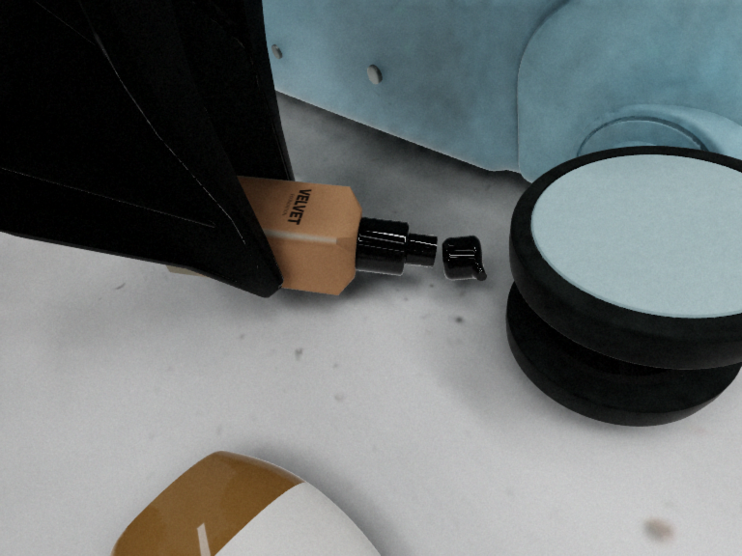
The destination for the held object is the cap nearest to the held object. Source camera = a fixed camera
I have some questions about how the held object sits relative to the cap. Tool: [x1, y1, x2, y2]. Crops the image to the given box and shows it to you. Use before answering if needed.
[340, 180, 490, 330]
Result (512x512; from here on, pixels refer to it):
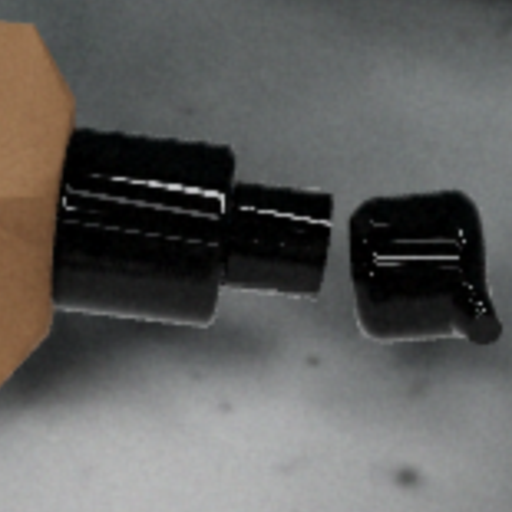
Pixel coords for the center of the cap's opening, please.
(354, 271)
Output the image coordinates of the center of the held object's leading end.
(322, 245)
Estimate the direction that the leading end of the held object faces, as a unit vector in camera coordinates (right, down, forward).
[0.99, 0.12, -0.04]
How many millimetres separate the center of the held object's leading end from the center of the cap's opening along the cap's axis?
3 mm
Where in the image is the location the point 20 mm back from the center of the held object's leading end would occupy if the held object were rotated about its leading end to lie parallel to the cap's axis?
(132, 262)
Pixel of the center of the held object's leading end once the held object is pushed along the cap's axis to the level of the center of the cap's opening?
(351, 242)
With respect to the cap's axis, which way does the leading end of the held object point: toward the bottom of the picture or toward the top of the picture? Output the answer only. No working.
Down
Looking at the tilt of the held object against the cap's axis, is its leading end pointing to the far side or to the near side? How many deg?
11 degrees to the far side
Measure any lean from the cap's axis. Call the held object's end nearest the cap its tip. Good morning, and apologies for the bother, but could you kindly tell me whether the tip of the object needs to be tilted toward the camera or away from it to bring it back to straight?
Toward
